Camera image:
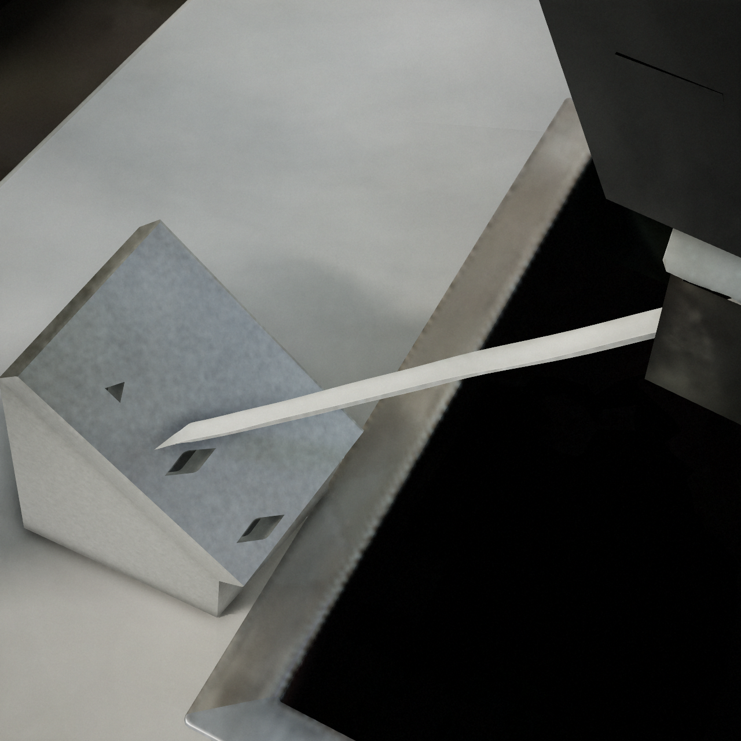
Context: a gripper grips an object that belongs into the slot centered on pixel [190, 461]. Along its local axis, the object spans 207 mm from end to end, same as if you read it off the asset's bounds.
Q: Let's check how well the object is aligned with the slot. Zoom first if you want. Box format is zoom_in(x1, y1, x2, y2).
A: zoom_in(50, 360, 280, 590)
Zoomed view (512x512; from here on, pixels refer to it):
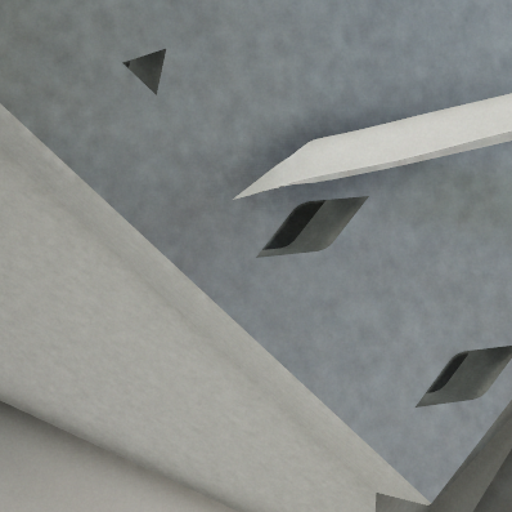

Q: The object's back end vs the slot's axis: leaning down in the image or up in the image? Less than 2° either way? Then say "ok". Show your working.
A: Leading end at [275, 169]
30 mm back along its center line: [442, 129]
If it were straight, that would be at [390, 171]
The difference has a component of 44.0 px up in the image
At about 10.22 px/mm, that's 44.0 / 10.22 = 4.3 mm
Its back end leans asin(4.3 / 30) = 8° that way, so its leading end points down in the image
Answer: up

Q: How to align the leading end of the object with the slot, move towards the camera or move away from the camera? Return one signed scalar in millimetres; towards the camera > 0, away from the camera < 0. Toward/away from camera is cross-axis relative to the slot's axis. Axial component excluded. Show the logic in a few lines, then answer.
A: Leading end at [275, 169], slot at [313, 226]
Gap along the axis ≈ 7.0 mm
Pushed straight in, it lands at [250, 168]
Its miss has a component of 65.1 px towards the camera
Scale that way ≈ 8.59 px/mm
Offset = 65.1 / 8.59 = 7.6 mm
Answer: -7.6

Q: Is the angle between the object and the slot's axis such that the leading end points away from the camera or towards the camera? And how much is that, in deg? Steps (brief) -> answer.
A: Leading end at [275, 169]
30 mm back along its center line: [442, 129]
If it were straight, that would be at [390, 171]
The difference has a component of 53.2 px away from the camera
At about 9.31 px/mm, that's 53.2 / 9.31 = 5.7 mm
Its back end leans asin(5.7 / 30) = 11° that way, so its leading end points towards the camera
Answer: 11° towards
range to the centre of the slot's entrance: 32.3 cm
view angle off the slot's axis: 23°
